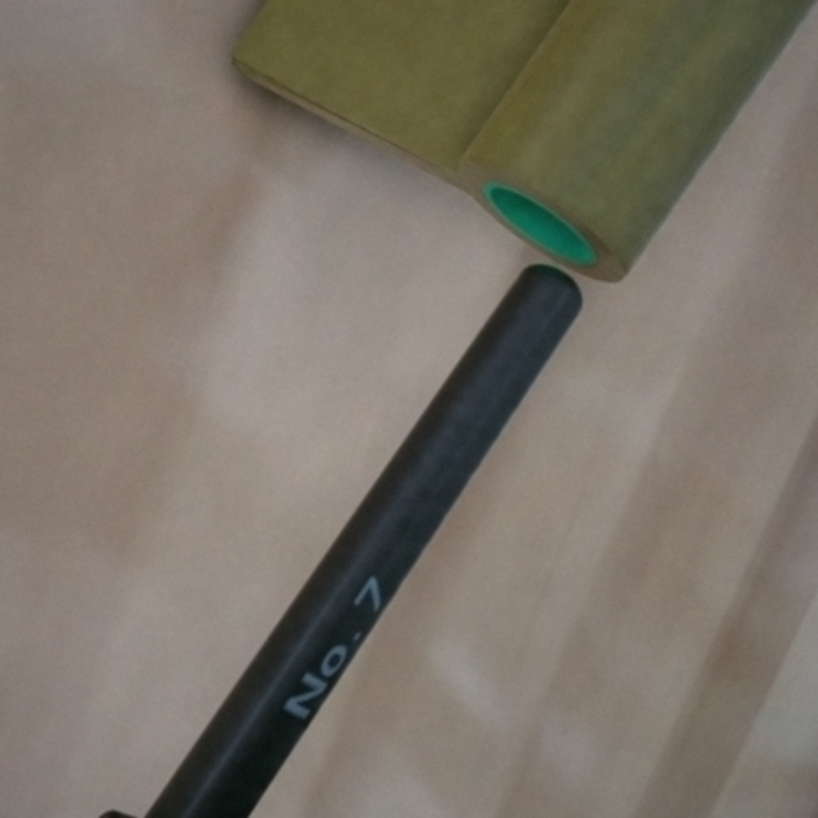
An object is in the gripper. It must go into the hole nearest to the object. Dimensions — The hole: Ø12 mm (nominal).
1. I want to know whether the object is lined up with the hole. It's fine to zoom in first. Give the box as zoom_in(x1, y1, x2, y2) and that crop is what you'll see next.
zoom_in(390, 100, 790, 500)
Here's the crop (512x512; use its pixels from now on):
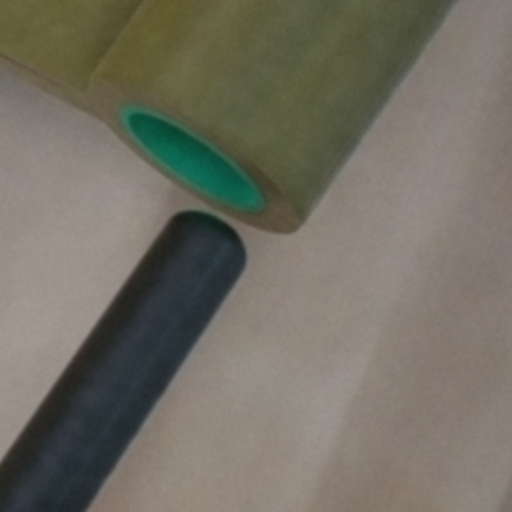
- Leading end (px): (220, 223)
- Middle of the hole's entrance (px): (191, 160)
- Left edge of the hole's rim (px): (128, 117)
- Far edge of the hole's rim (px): (182, 176)
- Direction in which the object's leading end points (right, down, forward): [0.56, -0.82, 0.14]
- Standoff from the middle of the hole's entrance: 3 mm
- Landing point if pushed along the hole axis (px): (244, 189)
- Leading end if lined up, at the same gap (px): (168, 193)

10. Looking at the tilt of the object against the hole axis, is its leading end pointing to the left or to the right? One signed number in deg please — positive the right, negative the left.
-1

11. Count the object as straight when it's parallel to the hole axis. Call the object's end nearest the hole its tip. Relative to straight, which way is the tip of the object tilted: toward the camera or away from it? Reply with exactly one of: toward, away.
away

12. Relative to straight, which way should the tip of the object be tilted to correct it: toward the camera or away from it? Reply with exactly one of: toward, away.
toward

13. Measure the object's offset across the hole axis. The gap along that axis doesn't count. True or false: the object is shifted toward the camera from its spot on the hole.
True
